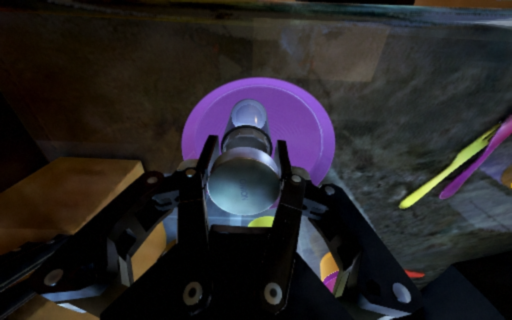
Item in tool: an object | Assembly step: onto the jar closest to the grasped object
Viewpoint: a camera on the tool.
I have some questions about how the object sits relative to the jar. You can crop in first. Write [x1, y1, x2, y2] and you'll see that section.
[190, 110, 320, 240]
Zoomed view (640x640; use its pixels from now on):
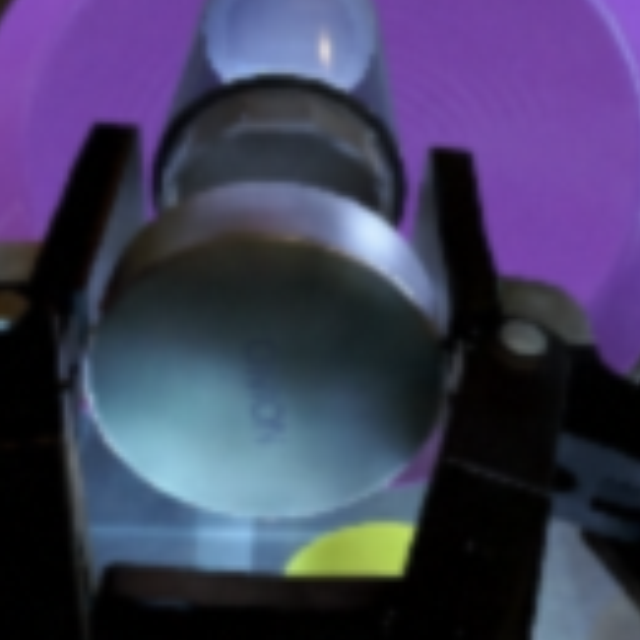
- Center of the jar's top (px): (276, 226)
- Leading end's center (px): (270, 330)
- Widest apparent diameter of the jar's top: 234 px
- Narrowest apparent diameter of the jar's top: 198 px
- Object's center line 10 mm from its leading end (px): (266, 377)
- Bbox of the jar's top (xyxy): [159, 120, 393, 318]
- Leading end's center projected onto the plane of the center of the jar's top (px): (278, 214)
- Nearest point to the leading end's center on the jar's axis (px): (268, 343)
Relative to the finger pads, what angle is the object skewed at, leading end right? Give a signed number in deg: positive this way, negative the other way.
0
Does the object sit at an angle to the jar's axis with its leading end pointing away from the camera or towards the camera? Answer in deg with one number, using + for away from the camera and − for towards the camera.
3
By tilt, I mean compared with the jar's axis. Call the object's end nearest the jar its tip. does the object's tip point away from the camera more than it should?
yes
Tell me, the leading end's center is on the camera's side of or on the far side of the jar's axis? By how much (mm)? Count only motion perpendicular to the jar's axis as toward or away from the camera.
2.2 mm to the camera's side
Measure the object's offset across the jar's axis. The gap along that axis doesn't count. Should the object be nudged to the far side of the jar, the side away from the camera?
Yes
